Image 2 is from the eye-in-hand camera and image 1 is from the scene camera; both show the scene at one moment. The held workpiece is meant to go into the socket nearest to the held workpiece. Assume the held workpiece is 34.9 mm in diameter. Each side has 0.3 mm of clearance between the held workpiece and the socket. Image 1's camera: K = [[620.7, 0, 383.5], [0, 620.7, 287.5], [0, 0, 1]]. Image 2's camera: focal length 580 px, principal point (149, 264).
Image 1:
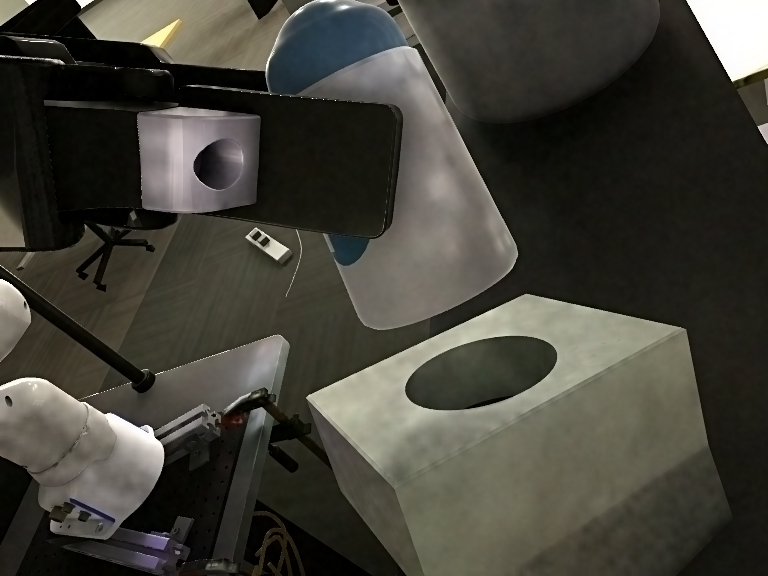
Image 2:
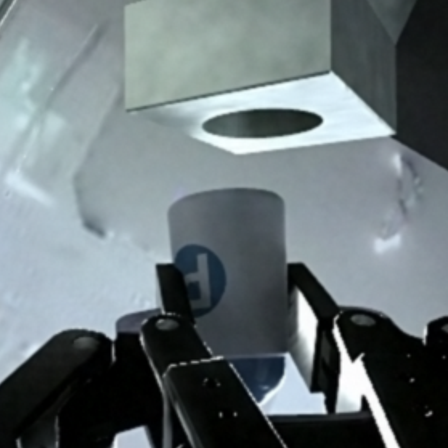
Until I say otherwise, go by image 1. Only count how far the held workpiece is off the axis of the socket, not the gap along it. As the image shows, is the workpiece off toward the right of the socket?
No
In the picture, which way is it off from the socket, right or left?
left
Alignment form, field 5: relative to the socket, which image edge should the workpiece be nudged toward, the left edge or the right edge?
Right edge
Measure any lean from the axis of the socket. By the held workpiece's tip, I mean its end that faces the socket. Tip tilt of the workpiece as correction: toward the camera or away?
As correction, the tip should be tilted 4° away from the camera.
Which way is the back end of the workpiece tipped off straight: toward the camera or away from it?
The back end is tipped away from the camera.
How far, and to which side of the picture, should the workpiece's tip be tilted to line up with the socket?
8° to the left
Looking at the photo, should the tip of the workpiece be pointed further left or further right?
It should be pointed further left.
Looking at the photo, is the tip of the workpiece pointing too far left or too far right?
It's pointing too far right.
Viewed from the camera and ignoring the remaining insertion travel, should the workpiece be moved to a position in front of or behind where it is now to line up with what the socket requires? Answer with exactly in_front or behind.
behind
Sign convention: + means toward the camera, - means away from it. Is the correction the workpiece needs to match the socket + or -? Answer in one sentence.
The correction is -.
